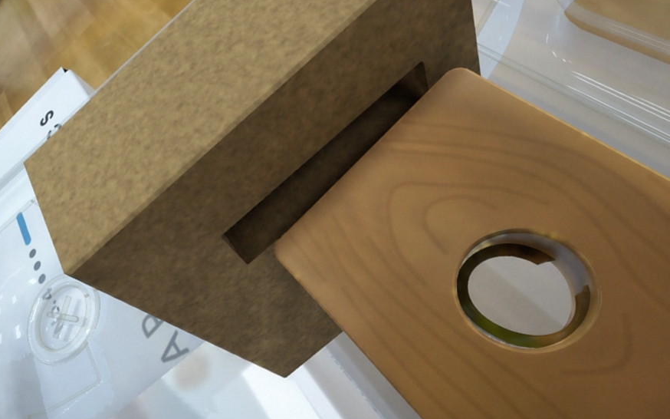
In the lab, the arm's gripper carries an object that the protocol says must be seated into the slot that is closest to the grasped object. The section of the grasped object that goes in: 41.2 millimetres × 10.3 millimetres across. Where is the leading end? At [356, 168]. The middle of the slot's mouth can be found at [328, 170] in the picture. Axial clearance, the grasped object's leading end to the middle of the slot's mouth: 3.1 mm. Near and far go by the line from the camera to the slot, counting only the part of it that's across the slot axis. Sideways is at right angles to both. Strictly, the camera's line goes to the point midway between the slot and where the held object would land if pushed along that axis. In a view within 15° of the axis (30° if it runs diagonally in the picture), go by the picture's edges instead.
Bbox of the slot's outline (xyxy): [216, 60, 433, 264]
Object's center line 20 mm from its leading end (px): [461, 253]
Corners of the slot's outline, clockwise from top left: [216, 239], [422, 60], [433, 105], [247, 264]
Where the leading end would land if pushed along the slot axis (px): [344, 157]
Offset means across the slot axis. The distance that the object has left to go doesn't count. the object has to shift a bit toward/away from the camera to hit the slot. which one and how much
toward, 0.8 mm
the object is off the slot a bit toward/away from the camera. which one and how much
away, 0.8 mm
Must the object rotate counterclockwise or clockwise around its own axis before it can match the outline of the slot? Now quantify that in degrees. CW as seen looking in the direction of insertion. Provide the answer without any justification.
5° clockwise
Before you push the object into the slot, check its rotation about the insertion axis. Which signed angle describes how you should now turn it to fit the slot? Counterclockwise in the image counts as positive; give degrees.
-5°
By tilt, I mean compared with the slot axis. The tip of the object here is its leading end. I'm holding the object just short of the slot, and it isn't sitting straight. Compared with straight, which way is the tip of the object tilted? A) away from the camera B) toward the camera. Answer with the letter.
B
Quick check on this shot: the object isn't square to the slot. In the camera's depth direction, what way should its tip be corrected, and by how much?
Away from the camera, 9°
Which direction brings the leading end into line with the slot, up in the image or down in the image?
Down
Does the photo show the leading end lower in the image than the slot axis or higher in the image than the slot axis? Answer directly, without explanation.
Higher
